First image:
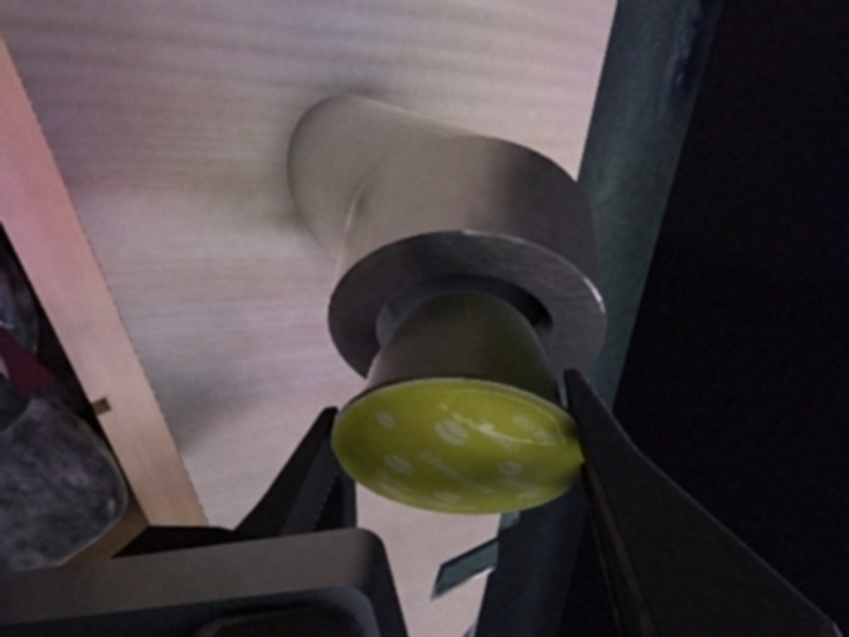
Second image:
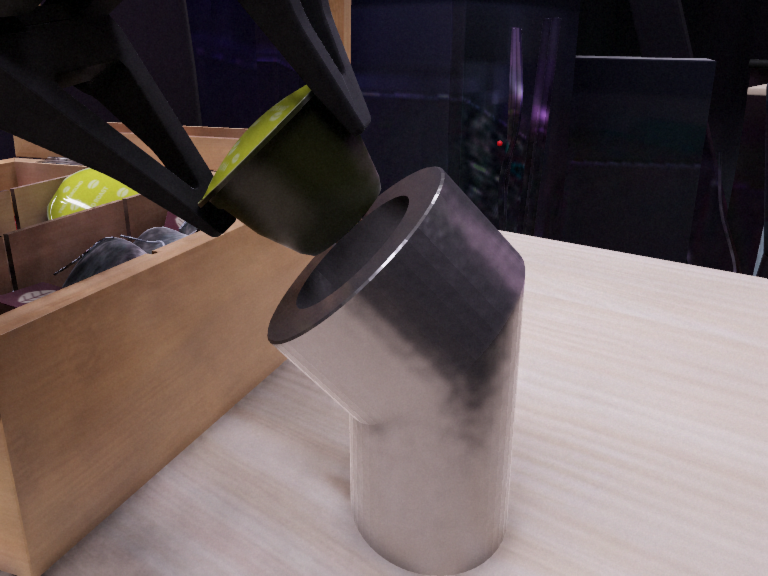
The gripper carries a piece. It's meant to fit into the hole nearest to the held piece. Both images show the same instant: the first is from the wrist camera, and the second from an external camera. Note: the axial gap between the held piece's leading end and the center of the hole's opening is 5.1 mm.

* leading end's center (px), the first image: (465, 329)
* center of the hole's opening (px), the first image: (464, 336)
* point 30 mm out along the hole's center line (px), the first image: (460, 437)
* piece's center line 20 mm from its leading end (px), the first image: (461, 397)
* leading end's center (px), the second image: (348, 223)
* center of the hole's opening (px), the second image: (351, 250)
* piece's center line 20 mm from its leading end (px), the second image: (300, 175)
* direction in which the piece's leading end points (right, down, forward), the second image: [0.68, 0.68, 0.28]
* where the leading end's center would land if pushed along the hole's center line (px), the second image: (359, 235)
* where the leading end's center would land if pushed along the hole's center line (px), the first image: (466, 313)
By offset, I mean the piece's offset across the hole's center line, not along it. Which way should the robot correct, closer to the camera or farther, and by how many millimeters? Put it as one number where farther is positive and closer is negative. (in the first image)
+9 mm
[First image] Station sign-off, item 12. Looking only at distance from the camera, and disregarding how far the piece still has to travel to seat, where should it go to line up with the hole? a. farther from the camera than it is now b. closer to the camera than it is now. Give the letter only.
a
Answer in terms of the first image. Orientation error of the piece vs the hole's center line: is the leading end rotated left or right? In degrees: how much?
1 degree right
